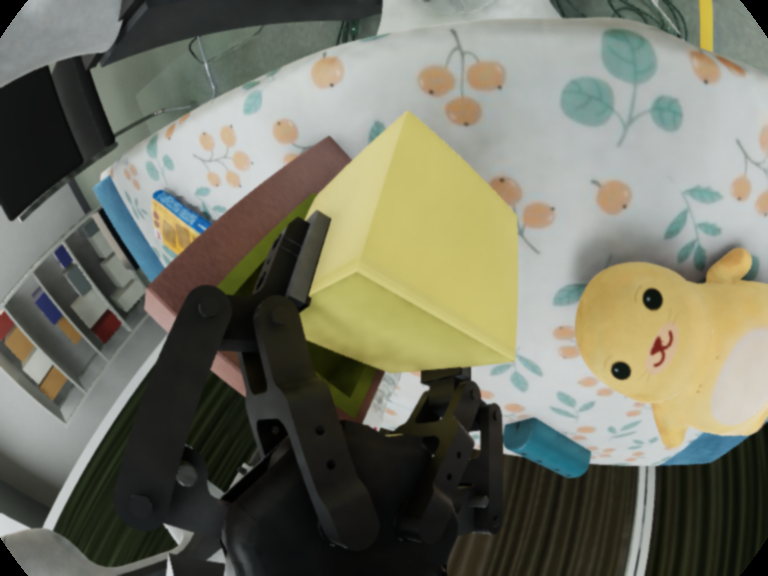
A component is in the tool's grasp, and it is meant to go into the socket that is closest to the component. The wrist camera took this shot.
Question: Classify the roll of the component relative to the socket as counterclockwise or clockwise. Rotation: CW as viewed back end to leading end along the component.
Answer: Counterclockwise
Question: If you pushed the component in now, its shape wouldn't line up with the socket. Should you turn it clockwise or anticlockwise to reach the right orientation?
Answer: Turn it clockwise.
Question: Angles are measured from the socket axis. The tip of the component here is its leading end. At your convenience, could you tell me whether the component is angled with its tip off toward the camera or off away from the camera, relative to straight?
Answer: Away
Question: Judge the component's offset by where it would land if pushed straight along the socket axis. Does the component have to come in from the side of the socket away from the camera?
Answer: Yes
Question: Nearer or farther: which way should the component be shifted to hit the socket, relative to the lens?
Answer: Nearer
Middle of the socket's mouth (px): (329, 296)
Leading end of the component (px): (350, 284)
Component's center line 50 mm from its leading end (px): (422, 251)
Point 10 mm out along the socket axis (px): (340, 291)
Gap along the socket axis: 14 mm
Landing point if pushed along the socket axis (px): (334, 292)
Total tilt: 6.1 degrees
